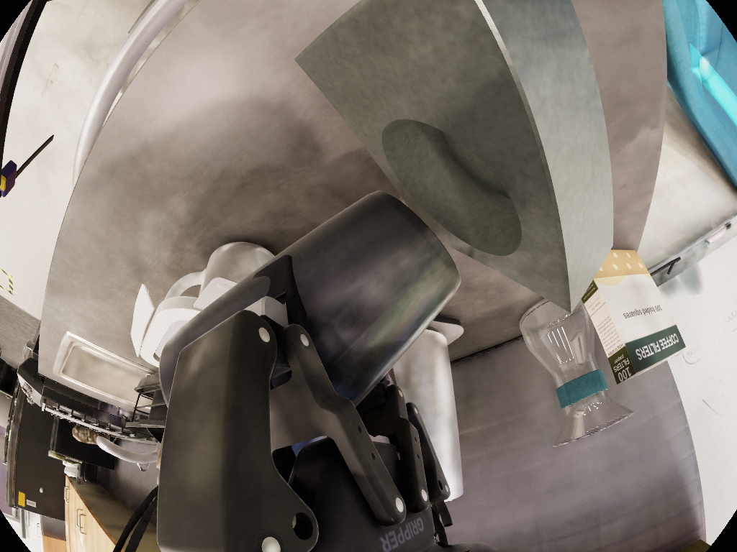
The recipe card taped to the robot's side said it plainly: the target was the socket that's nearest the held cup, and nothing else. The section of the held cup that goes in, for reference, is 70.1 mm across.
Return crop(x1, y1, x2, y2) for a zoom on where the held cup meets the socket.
crop(240, 0, 600, 360)
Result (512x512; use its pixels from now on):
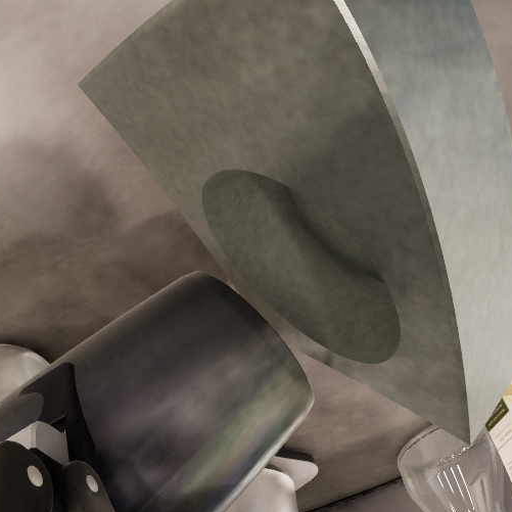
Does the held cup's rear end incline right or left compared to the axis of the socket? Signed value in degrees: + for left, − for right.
+4
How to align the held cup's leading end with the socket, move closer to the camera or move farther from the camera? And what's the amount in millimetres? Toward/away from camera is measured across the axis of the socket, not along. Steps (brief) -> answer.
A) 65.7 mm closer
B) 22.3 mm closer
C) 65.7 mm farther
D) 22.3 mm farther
Leading end at [251, 339], socket at [294, 274]
Gap along the axis ≈ 18.0 mm
Pushed straight in, it lands at [286, 303]
Its miss has a component of 25.9 px farther from the camera
Scale that way ≈ 1.16 px/mm
Offset = 25.9 / 1.16 = 22.3 mm
Answer: B
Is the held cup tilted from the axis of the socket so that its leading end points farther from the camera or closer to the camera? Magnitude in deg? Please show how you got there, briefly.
If it were straight, the held cup would be seen about 76° from end-on
It's seen about 77° from end-on
Its rear end leans 77 - 76 = 1° farther from the camera, so its leading end points closer to the camera
Answer: Closer, 1 degree
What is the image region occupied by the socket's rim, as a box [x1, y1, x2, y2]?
[201, 169, 400, 363]
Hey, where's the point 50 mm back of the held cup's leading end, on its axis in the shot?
[139, 440]
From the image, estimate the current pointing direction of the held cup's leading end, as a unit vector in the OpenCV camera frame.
[0.74, -0.67, 0.02]
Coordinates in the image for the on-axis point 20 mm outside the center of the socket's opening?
[248, 320]
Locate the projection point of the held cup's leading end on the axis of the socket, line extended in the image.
[253, 316]
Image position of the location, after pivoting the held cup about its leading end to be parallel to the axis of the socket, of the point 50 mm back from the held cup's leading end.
[146, 448]
